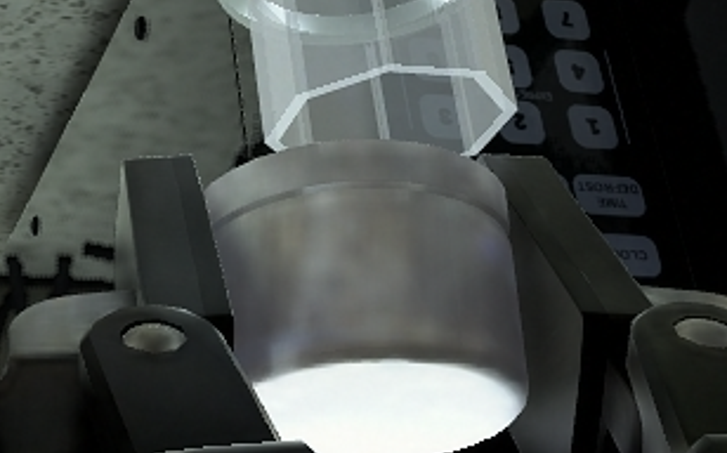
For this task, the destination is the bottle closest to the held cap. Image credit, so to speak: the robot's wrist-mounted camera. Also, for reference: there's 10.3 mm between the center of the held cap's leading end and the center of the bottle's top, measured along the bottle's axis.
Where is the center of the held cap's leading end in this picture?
(346, 208)
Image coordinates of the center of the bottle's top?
(390, 127)
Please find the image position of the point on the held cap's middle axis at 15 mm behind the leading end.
(359, 350)
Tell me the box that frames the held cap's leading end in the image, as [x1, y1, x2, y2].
[189, 138, 505, 269]
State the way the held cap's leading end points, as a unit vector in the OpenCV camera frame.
[-0.02, -0.87, 0.50]
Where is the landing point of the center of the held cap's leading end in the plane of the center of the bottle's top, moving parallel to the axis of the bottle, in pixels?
(332, 119)
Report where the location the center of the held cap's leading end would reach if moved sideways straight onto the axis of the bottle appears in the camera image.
(405, 215)
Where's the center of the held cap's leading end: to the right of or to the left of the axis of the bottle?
Left
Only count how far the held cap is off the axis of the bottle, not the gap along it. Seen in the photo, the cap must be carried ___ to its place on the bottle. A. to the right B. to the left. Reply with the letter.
A
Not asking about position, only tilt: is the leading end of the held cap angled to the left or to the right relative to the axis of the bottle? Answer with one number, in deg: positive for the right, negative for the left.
3
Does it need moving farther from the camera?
Yes.
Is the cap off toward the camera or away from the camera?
toward the camera
